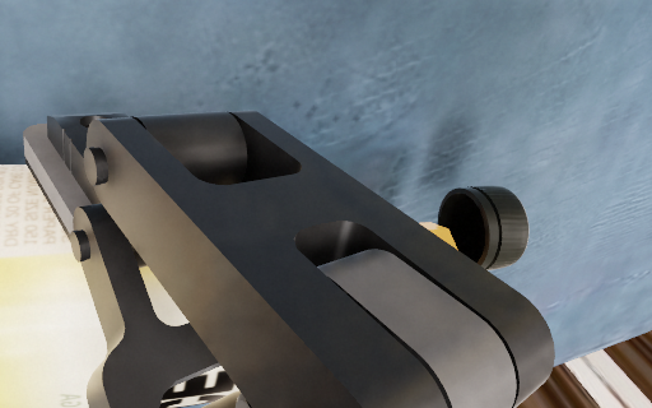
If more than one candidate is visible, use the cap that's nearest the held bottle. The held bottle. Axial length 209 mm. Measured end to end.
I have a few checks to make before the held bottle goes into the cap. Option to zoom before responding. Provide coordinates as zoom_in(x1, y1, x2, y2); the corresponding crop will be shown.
zoom_in(340, 150, 530, 340)
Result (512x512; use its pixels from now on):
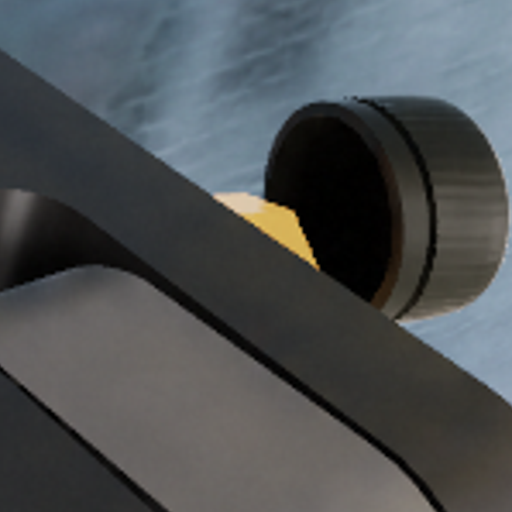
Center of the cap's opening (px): [326, 215]
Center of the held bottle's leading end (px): [258, 287]
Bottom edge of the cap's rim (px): [342, 317]
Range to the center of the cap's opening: 17.6 cm
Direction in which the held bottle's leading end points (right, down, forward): [0.89, -0.02, 0.46]
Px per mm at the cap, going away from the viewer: 4.8
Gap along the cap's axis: 7 mm
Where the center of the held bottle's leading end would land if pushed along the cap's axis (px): [307, 280]
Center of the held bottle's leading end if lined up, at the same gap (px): [276, 221]
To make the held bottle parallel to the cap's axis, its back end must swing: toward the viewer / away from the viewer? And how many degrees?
Away, 6.8°
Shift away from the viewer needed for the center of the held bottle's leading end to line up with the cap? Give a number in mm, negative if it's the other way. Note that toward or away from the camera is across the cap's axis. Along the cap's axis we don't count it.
-6
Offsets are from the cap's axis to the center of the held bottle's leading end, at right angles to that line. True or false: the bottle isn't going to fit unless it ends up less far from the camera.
True
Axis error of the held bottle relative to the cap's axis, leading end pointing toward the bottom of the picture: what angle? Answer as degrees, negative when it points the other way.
2.3
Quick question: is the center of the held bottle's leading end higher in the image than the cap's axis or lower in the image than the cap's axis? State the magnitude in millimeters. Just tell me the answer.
Lower, 8 mm
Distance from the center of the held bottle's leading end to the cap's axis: 10 mm
